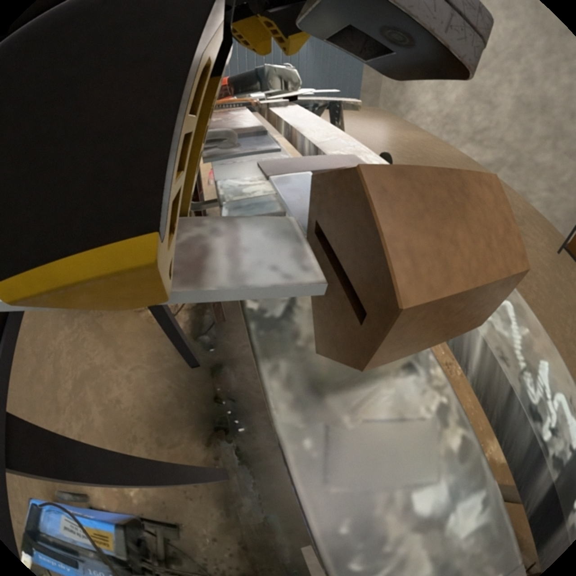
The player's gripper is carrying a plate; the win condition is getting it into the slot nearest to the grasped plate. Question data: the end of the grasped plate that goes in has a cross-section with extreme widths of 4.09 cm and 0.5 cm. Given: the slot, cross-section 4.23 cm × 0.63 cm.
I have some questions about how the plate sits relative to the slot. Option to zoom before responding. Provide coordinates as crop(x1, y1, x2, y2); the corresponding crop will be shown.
crop(120, 120, 430, 430)
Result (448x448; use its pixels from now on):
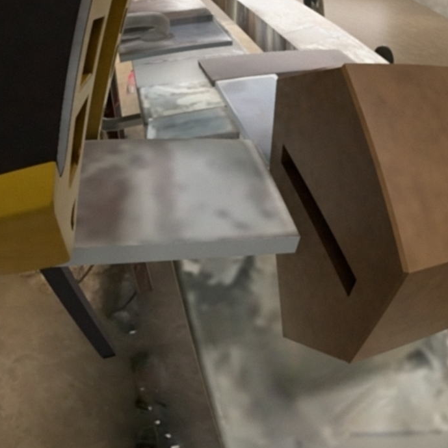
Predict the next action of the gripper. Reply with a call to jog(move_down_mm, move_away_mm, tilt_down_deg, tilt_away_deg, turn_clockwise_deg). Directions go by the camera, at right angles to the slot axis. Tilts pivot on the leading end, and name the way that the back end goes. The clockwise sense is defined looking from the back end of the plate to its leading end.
jog(6.6, -11.6, 8, 5, 6)
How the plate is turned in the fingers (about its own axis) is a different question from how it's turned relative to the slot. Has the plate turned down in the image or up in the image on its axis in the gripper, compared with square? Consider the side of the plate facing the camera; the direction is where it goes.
down
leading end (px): (273, 187)
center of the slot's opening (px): (312, 210)
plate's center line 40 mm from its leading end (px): (105, 191)
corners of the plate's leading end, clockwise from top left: (254, 139), (304, 235), (298, 253), (251, 154)
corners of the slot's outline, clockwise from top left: (282, 142), (356, 279), (348, 297), (280, 162)
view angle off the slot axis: 69 degrees
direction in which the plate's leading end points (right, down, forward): [0.96, -0.05, 0.27]
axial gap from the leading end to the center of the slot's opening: 5 mm
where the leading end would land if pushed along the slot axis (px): (291, 184)
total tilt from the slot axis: 10 degrees
